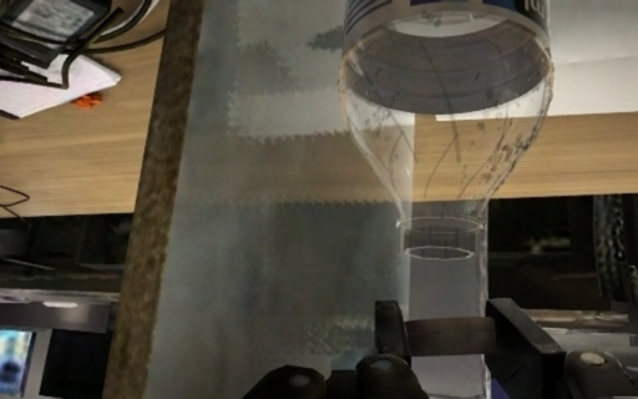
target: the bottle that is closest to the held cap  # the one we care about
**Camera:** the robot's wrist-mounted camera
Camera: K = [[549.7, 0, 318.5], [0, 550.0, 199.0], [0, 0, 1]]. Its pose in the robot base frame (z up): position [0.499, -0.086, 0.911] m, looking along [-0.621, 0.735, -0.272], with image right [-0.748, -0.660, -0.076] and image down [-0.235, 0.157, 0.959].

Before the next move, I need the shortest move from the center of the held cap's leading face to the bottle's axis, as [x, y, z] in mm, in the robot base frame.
[2.8, 1.0, 0.0]

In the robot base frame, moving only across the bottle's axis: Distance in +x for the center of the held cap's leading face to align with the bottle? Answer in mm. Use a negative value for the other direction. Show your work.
Move right ≈ -2.5 mm, along [-0.60, -0.80, 0.00]
Move away from the camera ≈ -1.7 mm, along [-0.80, 0.60, 0.00]
x: -2.5 × -0.6 + -1.7 × -0.8 = 2.9 mm
So: 2.9

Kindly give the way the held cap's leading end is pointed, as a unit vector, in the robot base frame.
[0.09, 0.08, -0.99]

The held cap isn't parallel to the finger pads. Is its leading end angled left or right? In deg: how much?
Left, 1°

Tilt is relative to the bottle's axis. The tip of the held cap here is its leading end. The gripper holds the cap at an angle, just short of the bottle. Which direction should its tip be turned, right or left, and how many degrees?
Right, 7 degrees

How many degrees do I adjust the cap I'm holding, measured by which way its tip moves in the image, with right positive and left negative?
7°

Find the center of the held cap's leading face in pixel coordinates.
(446, 320)

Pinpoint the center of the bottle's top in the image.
(438, 253)

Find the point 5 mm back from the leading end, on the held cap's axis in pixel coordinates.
(447, 338)

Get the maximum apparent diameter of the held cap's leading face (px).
94 px

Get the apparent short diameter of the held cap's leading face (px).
5 px

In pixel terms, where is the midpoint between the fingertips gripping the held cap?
(441, 328)

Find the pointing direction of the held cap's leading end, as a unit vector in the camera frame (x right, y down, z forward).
[-0.04, -0.96, 0.27]

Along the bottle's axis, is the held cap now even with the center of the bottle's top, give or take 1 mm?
No

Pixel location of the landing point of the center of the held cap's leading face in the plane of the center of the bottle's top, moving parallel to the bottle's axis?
(446, 254)
